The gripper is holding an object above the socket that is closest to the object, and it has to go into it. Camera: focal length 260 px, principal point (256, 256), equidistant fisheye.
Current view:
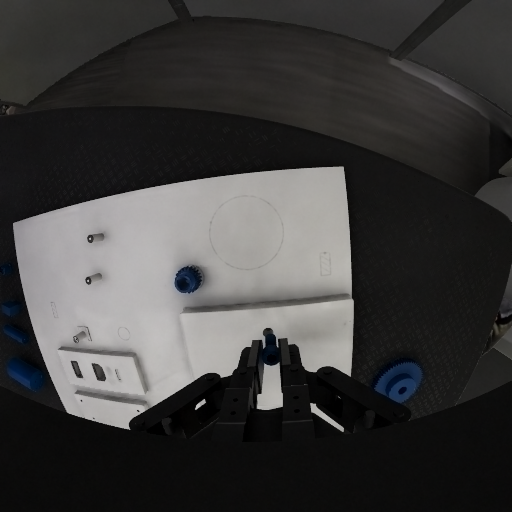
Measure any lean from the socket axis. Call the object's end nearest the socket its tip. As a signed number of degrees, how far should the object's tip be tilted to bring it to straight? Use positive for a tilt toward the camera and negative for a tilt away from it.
-4°
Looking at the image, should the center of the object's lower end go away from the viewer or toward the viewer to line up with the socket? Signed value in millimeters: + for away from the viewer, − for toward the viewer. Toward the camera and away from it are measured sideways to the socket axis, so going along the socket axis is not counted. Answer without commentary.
4
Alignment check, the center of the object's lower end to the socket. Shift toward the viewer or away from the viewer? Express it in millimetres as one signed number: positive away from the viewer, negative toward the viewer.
4
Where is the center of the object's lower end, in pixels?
(270, 337)
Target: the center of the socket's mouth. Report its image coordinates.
(268, 332)
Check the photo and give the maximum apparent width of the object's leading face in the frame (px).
11
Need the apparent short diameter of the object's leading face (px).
9
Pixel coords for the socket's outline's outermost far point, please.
(268, 337)
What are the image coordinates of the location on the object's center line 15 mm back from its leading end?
(270, 347)
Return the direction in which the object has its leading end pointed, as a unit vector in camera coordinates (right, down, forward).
[0.03, -0.22, 0.97]
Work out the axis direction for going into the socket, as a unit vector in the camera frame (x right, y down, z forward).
[0.04, -0.15, 0.99]
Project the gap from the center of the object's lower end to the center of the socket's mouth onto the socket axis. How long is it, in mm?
18 mm
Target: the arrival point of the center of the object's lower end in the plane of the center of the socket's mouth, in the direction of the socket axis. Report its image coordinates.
(270, 328)
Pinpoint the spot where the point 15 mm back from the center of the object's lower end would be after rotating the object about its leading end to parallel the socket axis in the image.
(270, 346)
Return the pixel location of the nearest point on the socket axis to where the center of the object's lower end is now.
(268, 342)
